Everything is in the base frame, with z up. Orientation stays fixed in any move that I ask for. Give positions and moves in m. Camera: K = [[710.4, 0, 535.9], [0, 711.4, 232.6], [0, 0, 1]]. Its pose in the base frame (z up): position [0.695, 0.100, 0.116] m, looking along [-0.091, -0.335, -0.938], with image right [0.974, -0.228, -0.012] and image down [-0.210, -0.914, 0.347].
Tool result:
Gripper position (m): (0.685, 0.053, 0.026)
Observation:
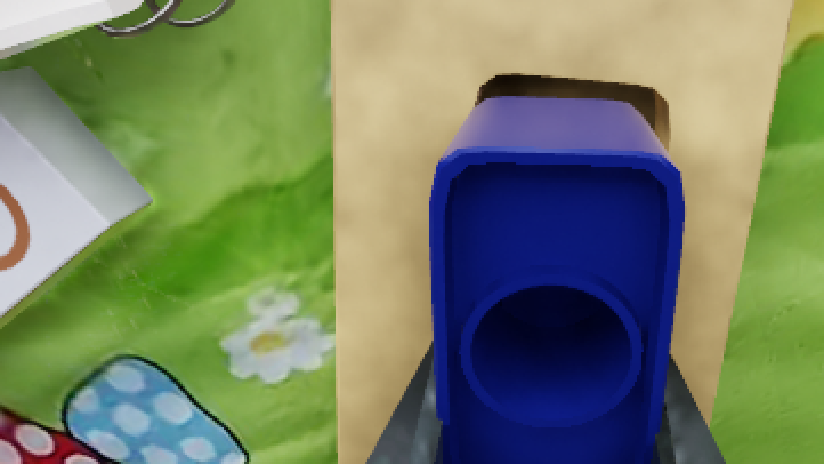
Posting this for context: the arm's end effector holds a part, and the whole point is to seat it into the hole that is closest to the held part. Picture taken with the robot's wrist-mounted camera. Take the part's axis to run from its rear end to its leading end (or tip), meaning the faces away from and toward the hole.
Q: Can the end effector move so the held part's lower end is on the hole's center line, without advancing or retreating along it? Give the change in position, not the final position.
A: (0.001, -0.001, 0.000)
